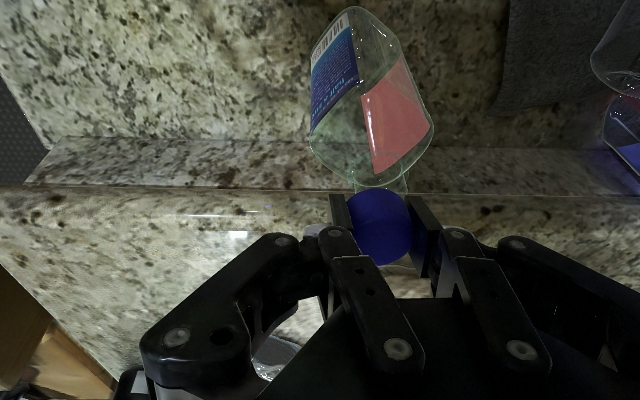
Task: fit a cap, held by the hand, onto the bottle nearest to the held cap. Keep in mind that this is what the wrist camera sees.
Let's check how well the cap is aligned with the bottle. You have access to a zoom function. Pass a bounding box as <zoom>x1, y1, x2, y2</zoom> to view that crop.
<zoom>310, 150, 450, 290</zoom>
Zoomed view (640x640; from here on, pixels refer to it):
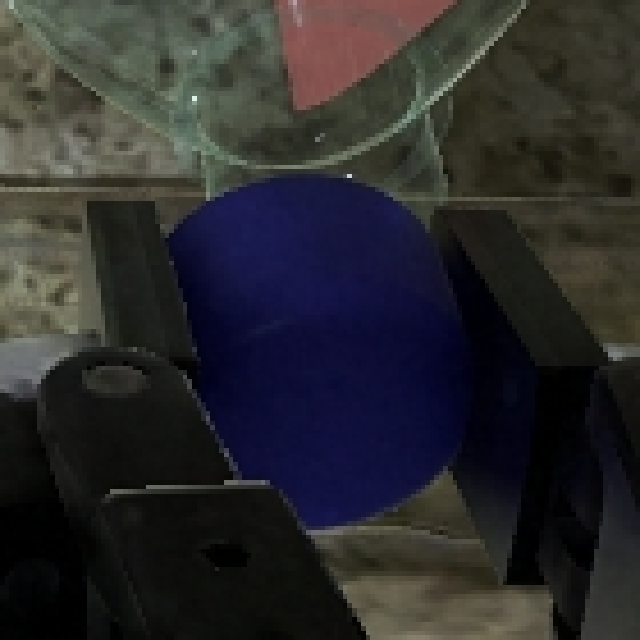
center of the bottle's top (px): (327, 206)
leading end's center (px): (290, 300)
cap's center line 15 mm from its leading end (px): (312, 397)
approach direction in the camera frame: [-0.01, -0.71, 0.70]
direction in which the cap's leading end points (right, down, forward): [-0.02, -0.57, 0.82]
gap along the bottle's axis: 1.29 cm
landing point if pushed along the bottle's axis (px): (276, 212)
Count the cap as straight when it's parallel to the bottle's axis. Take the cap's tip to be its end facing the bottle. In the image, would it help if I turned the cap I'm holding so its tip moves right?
Yes
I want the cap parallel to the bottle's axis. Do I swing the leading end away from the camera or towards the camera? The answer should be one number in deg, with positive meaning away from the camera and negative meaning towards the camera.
-10
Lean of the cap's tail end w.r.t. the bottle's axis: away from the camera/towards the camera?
towards
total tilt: 10°
